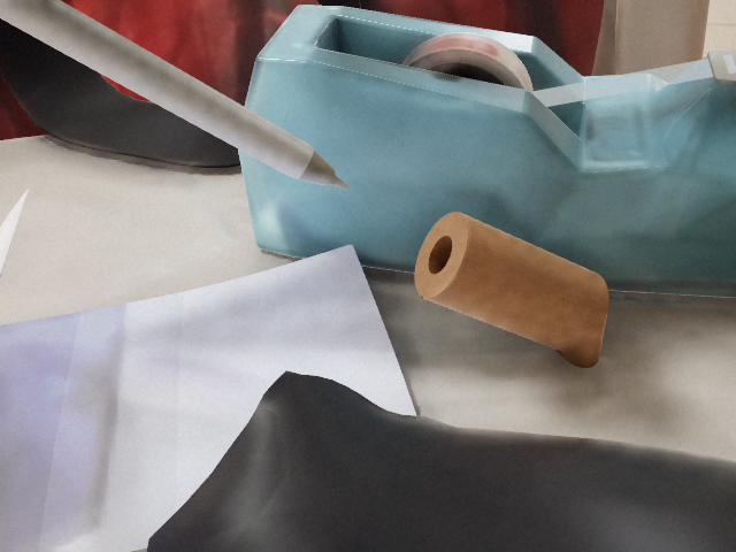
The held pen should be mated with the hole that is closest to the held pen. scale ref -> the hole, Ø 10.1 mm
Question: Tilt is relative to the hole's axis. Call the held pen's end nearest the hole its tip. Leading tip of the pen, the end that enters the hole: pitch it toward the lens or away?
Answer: Away

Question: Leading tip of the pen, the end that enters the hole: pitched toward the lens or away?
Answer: Toward the lens

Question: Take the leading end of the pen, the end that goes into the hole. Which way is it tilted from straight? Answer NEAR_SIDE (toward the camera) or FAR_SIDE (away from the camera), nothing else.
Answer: NEAR_SIDE

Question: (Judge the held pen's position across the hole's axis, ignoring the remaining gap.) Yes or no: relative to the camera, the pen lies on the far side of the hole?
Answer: No

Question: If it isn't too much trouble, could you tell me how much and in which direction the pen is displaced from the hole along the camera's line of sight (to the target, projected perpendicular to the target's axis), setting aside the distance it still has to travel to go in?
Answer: 5.0 mm toward the camera

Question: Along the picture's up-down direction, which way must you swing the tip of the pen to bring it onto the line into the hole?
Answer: Upward

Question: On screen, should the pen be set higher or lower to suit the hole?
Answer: lower

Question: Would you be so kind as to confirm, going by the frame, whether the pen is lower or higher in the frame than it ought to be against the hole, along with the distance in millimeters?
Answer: Higher, 6.1 mm

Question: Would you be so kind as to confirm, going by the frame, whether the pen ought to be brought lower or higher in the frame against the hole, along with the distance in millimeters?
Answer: Lower, 6.1 mm
